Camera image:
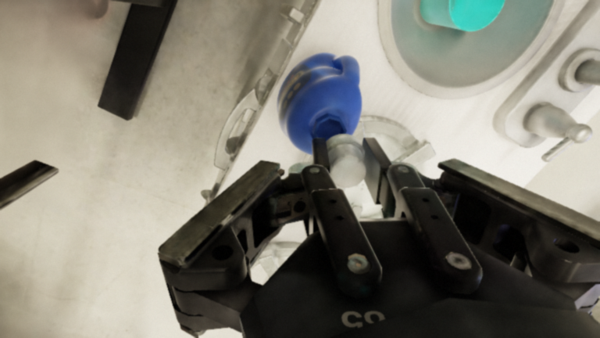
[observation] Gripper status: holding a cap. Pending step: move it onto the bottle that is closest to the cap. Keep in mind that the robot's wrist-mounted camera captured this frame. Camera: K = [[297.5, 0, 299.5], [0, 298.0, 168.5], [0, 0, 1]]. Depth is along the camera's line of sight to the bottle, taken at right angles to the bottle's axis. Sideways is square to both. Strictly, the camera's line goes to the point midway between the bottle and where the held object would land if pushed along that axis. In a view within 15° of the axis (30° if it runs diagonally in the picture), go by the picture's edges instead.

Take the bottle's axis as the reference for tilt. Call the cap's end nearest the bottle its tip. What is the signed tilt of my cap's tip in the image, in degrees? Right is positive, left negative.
6°

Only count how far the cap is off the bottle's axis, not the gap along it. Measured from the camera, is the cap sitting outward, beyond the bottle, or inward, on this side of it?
Outward

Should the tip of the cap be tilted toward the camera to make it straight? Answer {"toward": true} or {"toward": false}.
{"toward": false}

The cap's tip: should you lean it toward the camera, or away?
away

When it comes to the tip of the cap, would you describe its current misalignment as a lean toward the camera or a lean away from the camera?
Toward
